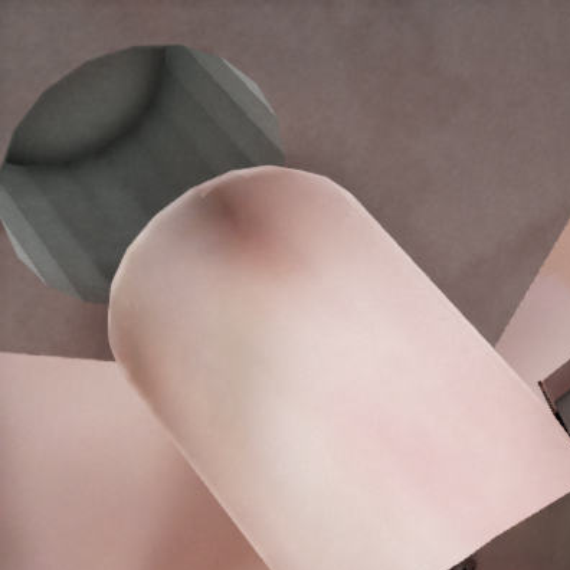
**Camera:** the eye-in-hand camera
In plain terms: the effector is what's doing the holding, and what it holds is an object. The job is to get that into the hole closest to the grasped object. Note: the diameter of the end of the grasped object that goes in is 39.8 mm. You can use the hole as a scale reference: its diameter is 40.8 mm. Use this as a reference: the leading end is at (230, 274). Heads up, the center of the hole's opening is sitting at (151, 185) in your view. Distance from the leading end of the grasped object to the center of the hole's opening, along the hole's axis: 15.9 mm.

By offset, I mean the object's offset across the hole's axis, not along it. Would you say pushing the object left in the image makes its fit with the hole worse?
No
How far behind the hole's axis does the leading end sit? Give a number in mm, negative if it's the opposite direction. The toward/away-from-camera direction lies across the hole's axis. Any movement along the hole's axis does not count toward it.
6.2
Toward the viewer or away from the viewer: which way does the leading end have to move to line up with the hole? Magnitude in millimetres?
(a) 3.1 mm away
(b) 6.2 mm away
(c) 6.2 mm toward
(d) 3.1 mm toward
c
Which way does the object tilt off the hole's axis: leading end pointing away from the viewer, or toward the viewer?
Toward
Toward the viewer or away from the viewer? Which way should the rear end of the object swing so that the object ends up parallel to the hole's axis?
Toward
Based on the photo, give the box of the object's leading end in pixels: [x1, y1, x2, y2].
[104, 162, 343, 373]
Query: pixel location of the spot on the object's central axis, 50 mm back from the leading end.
(446, 532)
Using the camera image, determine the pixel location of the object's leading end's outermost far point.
(279, 335)
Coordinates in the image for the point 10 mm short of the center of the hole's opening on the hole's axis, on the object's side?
(183, 225)
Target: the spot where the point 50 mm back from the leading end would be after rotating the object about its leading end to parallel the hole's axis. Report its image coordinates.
(426, 514)
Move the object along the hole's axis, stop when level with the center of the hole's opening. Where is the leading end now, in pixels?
(178, 210)
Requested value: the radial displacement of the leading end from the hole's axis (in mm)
6.3 mm
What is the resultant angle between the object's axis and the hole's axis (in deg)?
8°
